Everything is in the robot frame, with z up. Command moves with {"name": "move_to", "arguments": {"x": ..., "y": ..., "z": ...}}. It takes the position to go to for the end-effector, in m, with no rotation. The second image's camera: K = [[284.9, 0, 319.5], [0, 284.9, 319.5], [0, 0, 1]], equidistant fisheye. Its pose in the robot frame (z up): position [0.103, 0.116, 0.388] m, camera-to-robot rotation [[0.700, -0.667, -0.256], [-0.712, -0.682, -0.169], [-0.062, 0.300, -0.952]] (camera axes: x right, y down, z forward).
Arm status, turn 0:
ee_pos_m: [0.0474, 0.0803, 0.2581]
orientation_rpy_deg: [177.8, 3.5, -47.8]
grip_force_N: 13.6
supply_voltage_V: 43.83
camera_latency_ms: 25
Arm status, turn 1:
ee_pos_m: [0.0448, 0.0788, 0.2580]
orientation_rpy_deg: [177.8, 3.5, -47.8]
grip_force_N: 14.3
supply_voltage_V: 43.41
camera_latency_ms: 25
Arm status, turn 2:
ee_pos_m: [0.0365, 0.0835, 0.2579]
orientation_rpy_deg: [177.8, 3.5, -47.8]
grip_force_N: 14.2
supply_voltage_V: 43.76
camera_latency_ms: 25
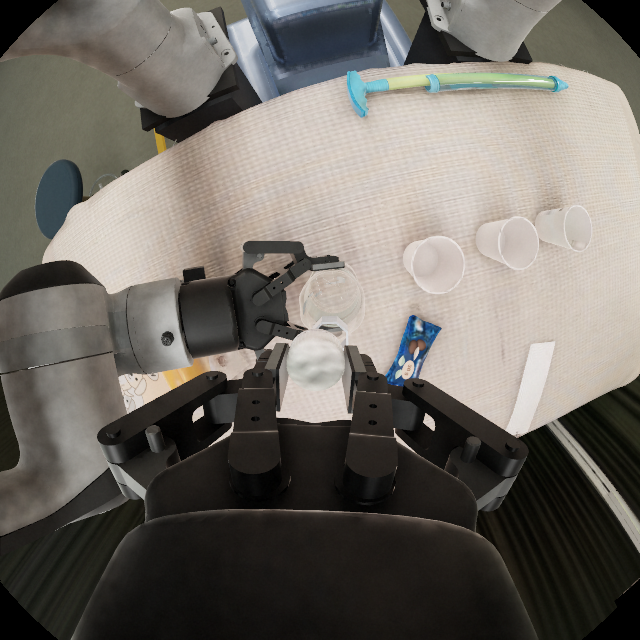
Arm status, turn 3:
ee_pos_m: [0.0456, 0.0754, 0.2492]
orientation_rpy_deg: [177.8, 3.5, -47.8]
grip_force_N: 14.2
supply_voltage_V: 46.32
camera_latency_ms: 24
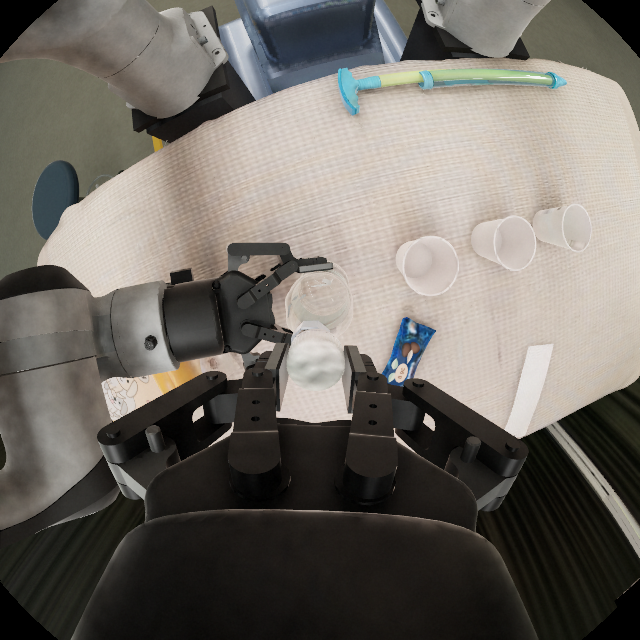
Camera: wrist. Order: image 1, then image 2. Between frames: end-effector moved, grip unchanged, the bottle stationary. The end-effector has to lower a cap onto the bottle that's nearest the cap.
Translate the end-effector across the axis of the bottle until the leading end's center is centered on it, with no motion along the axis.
{"name": "move_to", "arguments": {"x": 0.0412, "y": 0.0780, "z": 0.2492}}
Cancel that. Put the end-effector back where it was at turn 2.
{"name": "move_to", "arguments": {"x": 0.0365, "y": 0.0835, "z": 0.2579}}
